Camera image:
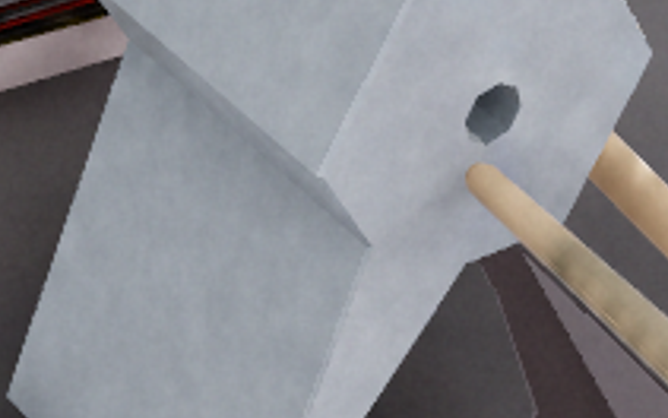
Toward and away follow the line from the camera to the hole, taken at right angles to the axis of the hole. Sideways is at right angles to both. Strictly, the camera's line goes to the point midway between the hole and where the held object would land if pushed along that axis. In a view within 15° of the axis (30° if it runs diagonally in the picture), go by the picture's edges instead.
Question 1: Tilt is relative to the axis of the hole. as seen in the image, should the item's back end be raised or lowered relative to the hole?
it should be raised.

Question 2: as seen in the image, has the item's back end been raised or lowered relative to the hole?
it's been lowered.

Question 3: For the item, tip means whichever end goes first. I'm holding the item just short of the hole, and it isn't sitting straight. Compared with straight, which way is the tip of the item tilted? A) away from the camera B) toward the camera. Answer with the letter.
A

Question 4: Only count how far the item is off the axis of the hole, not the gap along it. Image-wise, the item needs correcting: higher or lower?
Higher

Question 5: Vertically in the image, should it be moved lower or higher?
Higher
